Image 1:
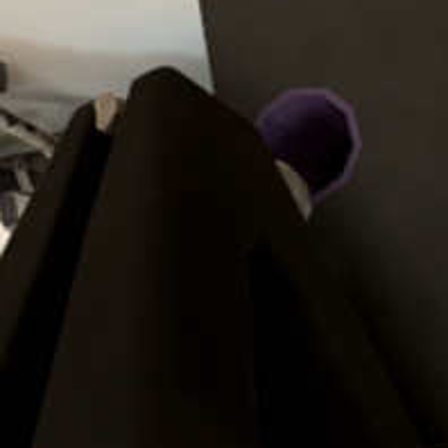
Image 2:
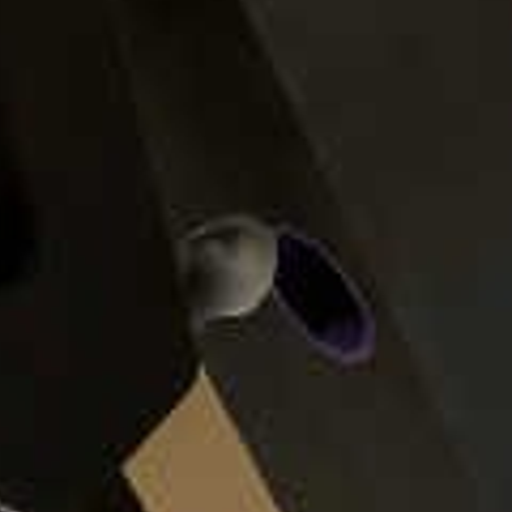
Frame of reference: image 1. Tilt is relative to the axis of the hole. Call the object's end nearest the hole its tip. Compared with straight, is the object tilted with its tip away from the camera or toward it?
It's tilted with its tip toward the camera.
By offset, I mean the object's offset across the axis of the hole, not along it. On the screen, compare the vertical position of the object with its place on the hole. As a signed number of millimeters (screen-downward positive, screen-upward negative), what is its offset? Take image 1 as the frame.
+6 mm
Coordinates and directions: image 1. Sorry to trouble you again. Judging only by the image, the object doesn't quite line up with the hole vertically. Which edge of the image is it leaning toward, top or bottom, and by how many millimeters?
Bottom, 6 mm
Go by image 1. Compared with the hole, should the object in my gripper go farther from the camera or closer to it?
It should go farther from the camera.
